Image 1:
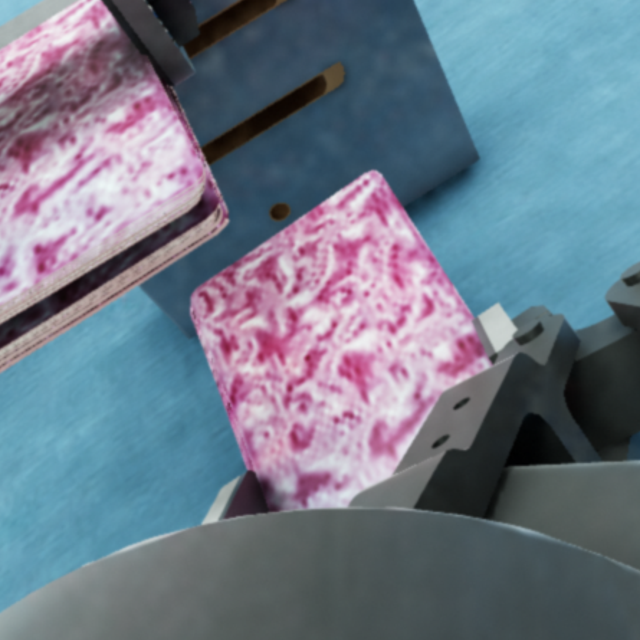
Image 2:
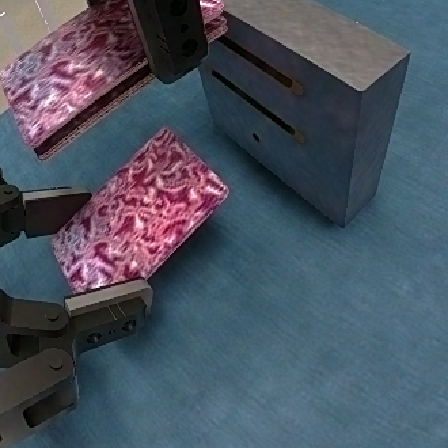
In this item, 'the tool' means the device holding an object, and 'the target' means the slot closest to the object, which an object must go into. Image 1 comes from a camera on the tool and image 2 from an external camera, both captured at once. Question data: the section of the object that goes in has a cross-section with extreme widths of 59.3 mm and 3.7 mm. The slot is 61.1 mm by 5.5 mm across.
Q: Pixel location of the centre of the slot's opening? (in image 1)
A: (230, 140)
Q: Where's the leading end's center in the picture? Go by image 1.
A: (280, 235)
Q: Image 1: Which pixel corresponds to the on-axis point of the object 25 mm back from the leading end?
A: (315, 308)
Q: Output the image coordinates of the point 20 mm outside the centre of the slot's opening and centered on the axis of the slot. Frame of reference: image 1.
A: (249, 177)
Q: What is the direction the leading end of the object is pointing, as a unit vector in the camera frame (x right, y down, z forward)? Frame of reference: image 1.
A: [-0.40, -0.69, 0.60]
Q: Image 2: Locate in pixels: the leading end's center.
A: (195, 154)
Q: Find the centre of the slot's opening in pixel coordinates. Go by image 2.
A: (248, 99)
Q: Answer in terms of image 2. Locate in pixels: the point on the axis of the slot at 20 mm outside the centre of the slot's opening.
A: (215, 123)
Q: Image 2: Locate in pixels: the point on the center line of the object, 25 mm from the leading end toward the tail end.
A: (156, 191)
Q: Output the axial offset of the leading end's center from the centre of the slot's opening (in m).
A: 0.0342
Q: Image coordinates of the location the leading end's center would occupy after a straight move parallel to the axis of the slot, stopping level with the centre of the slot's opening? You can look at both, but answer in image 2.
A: (250, 112)
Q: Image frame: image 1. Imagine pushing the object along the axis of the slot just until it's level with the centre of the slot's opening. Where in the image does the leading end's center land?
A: (245, 167)
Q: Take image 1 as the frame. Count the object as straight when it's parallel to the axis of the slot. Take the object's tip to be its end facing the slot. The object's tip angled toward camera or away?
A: toward
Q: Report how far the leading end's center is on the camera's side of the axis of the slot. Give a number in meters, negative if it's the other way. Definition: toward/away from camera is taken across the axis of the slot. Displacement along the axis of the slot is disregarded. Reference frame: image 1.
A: -0.0098
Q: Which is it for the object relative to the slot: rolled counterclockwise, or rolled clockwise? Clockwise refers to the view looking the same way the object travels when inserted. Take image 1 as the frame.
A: counterclockwise
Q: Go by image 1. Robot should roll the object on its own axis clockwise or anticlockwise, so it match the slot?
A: clockwise
